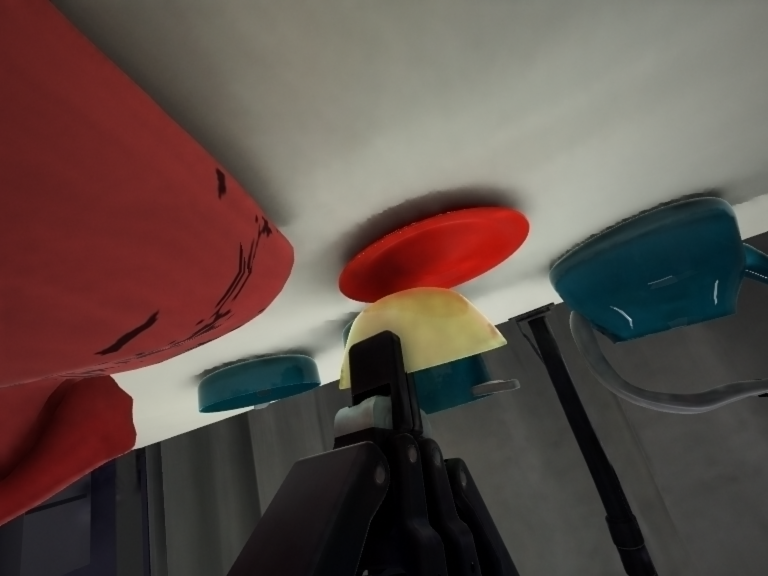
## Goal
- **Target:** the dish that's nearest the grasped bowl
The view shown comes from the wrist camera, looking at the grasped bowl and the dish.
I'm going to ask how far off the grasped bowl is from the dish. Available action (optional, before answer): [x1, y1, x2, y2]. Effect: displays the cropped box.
[180, 90, 550, 460]
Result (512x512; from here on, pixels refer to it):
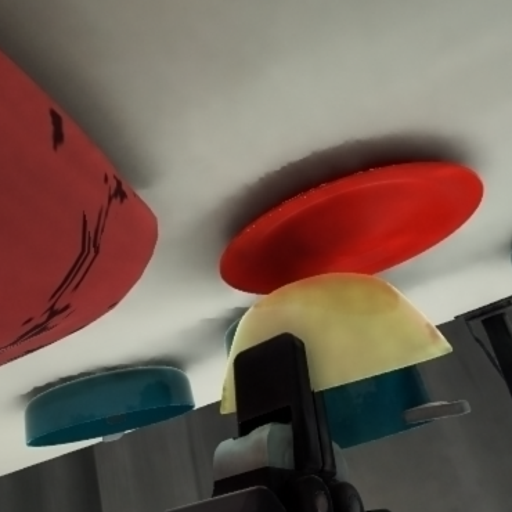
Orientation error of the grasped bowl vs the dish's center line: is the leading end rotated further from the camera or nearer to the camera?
nearer
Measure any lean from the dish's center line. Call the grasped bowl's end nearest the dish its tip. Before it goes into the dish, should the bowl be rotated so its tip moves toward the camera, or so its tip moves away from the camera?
It should be rotated so its tip moves away from the camera.
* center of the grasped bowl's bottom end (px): (307, 285)
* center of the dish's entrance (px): (347, 243)
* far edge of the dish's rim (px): (352, 275)
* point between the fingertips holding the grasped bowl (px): (274, 348)
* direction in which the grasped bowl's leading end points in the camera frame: [-0.26, -0.94, 0.22]
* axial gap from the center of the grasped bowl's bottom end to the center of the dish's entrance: 11.3 mm
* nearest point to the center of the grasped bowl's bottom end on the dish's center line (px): (356, 271)
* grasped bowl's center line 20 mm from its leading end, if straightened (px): (322, 337)
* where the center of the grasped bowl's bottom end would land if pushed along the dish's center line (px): (298, 258)
